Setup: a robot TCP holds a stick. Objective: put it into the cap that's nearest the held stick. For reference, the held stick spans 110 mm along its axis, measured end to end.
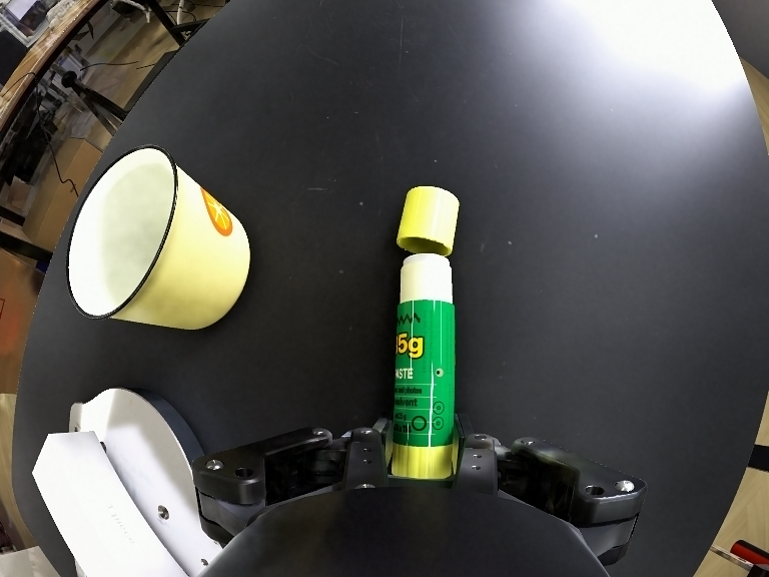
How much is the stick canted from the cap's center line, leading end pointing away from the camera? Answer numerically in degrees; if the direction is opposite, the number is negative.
+5.8
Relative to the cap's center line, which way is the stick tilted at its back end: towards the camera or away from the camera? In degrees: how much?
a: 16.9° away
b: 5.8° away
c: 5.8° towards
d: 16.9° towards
c
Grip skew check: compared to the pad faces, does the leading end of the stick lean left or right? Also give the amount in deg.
1.8° left
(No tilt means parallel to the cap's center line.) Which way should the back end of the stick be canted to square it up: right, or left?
It should be canted left.
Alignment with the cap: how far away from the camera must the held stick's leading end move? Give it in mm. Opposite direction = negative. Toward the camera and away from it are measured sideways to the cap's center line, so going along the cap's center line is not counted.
-3.2
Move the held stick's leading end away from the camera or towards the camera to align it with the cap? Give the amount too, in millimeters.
3.2 mm towards
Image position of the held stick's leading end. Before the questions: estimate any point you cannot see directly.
[426, 261]
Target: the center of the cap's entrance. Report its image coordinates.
[423, 247]
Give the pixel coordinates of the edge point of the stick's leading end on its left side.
[403, 261]
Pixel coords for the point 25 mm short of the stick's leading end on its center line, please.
[426, 306]
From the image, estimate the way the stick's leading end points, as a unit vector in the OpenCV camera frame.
[0.04, -0.95, 0.30]
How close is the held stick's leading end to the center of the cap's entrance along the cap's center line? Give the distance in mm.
6.7 mm
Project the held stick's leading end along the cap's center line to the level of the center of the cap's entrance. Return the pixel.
[428, 250]
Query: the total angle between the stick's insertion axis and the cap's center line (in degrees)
11.8
